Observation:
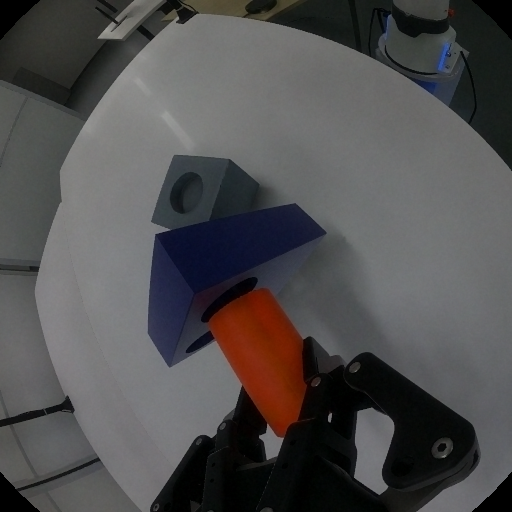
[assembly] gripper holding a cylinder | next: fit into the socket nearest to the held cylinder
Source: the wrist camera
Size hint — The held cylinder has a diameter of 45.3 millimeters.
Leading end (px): [239, 308]
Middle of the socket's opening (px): [230, 300]
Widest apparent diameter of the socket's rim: 70 px
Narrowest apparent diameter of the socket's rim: 18 px
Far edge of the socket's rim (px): [235, 306]
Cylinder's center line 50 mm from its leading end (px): [282, 376]
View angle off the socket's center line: 75°
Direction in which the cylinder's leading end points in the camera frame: [-0.52, -0.76, 0.40]
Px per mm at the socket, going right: 1.5
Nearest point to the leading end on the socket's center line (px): [238, 310]
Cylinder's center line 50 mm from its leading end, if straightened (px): [290, 369]
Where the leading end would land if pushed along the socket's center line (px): [231, 298]
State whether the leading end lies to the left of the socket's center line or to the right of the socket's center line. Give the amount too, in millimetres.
Right, 1.4 mm
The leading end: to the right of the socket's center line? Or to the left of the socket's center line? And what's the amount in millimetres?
Right, 1.4 mm
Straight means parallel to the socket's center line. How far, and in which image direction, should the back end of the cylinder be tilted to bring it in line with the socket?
8° to the right
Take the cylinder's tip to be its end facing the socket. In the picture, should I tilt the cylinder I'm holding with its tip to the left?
Yes
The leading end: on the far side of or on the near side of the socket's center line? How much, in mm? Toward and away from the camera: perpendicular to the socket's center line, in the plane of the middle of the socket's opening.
Unclear from this view: probably between 6.0 mm to the near side and 6.0 mm to the far side. I'd look again from closer, or from another side.
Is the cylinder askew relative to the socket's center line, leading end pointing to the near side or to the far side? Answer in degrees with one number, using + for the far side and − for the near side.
3
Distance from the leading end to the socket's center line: 3.5 mm
